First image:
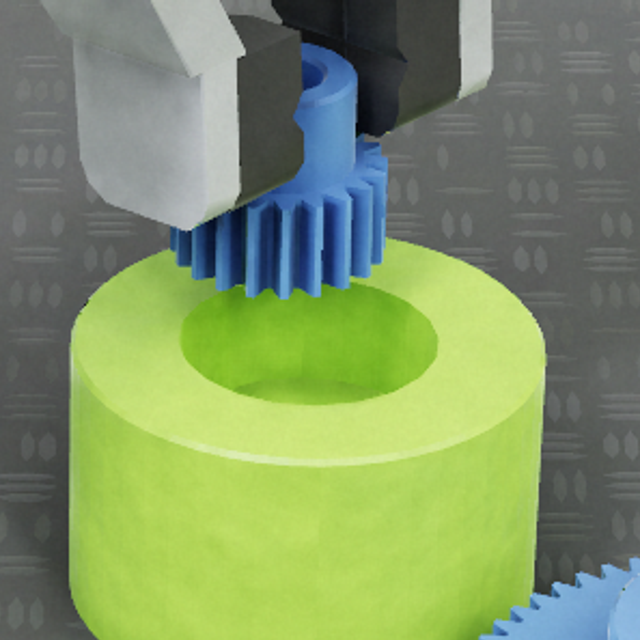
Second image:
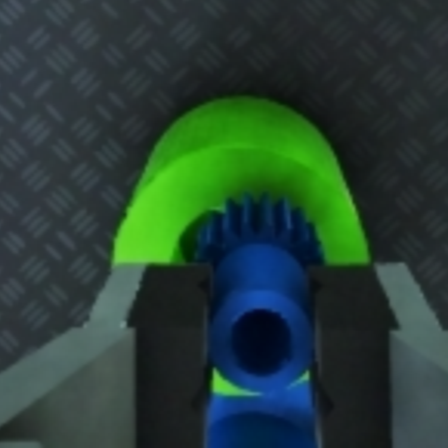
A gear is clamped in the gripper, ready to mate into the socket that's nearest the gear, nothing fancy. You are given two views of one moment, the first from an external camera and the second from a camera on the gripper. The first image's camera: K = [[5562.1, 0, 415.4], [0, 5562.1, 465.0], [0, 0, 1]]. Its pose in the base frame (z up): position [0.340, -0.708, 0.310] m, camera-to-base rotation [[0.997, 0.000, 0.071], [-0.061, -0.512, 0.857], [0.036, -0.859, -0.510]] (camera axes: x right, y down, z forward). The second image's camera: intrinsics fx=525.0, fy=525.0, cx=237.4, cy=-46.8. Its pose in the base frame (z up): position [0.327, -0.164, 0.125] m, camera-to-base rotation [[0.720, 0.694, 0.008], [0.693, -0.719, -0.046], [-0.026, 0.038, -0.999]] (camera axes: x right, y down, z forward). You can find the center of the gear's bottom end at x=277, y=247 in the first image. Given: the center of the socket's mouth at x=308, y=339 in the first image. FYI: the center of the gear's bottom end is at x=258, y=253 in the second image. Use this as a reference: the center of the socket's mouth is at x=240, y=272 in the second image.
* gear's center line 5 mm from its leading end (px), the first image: x=278, y=205
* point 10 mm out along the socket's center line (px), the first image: x=311, y=254
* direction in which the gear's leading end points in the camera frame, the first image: [-0.03, 0.86, 0.50]
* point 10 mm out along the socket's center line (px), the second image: x=239, y=310
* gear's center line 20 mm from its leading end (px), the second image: x=260, y=340
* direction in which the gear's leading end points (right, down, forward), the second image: [0.02, -0.03, 1.00]
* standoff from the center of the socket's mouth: 6 mm
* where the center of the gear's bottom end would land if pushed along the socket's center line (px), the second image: x=258, y=232
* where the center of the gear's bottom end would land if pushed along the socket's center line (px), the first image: x=276, y=302

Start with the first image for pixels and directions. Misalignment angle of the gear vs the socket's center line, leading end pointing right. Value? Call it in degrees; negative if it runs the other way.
0.3

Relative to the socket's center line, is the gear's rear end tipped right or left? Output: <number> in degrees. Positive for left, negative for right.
0.3

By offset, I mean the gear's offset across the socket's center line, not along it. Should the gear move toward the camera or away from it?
toward

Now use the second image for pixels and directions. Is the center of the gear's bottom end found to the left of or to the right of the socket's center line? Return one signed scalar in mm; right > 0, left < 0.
3
